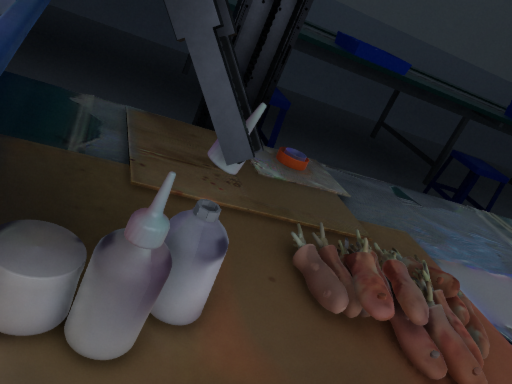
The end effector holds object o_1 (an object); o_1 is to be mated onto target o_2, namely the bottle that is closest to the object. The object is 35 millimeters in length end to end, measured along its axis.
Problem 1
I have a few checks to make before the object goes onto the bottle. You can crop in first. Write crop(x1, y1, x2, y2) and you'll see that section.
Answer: crop(100, 50, 320, 270)
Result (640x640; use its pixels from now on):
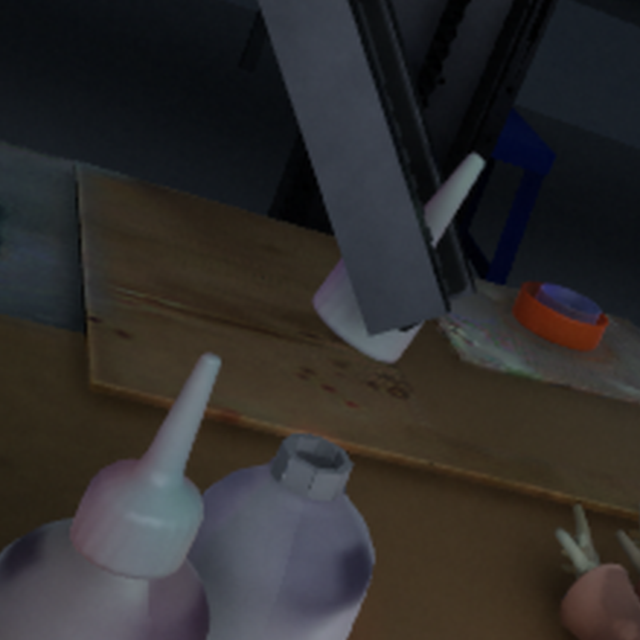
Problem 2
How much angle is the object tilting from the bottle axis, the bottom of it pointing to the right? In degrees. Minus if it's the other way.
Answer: -13
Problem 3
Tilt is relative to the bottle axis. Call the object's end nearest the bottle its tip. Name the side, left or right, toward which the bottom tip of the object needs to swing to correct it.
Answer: right
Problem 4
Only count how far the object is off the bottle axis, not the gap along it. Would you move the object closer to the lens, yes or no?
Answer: No
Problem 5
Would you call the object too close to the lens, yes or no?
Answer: Yes
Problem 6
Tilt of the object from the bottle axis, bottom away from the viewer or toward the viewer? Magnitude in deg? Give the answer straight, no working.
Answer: away, 2°
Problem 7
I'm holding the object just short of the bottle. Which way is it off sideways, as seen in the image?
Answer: Left.
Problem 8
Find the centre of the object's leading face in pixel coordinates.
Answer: (353, 331)
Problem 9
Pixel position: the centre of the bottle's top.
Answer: (318, 453)
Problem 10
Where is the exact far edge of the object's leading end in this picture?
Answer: (361, 313)
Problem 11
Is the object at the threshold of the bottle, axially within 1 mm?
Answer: no
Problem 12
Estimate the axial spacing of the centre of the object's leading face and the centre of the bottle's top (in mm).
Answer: 24.5 mm
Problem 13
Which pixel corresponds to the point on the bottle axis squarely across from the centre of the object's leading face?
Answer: (370, 328)
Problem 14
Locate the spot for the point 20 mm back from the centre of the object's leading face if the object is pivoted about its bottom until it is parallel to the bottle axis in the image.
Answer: (399, 219)
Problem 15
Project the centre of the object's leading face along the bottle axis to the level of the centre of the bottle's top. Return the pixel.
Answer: (301, 458)
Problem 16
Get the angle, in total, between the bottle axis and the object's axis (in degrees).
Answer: 13°
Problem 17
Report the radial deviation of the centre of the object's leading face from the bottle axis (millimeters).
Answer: 4.8 mm
